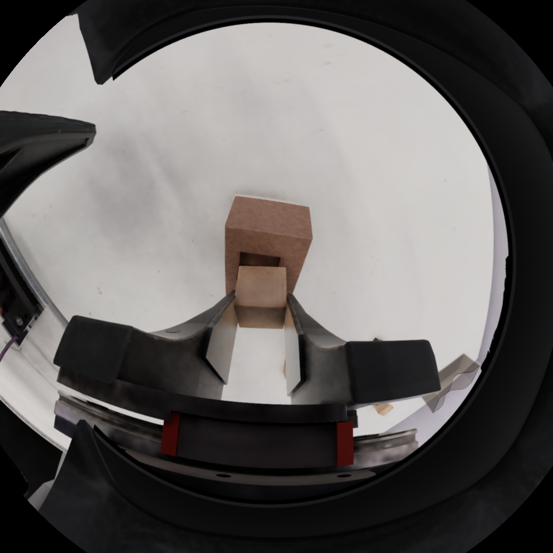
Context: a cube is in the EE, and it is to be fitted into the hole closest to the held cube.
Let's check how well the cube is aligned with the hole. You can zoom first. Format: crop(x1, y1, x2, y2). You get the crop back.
crop(210, 240, 310, 340)
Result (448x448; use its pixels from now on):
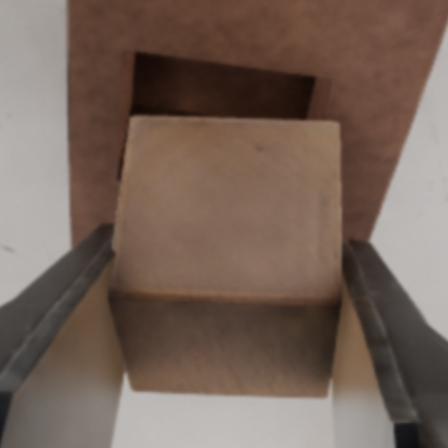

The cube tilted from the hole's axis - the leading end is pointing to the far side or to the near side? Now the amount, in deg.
near side, 3.0°

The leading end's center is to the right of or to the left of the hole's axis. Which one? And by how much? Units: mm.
right, 3.8 mm

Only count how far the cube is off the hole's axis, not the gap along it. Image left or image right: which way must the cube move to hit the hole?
Image left

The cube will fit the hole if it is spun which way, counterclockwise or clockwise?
clockwise

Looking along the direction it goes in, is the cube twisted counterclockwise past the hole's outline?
Yes.

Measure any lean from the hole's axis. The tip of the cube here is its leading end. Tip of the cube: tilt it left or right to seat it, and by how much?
Right by 2.0°

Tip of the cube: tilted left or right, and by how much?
Left by 2.0°

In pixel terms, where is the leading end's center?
(236, 177)

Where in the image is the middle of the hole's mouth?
(217, 133)

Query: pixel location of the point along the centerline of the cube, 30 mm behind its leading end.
(225, 352)

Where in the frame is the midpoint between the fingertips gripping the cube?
(232, 216)

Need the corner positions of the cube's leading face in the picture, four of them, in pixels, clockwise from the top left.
(129, 112), (340, 118), (328, 232), (147, 226)

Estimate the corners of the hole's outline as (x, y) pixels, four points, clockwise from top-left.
(121, 49), (333, 79), (299, 205), (116, 181)

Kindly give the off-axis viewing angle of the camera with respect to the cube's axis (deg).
54.3°

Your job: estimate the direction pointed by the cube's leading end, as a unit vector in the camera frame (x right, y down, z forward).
[0.02, -0.80, 0.60]

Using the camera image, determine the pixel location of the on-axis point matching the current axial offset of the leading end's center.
(211, 176)

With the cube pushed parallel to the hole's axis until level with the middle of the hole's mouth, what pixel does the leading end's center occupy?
(240, 134)

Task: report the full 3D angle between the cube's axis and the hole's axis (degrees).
3.6°
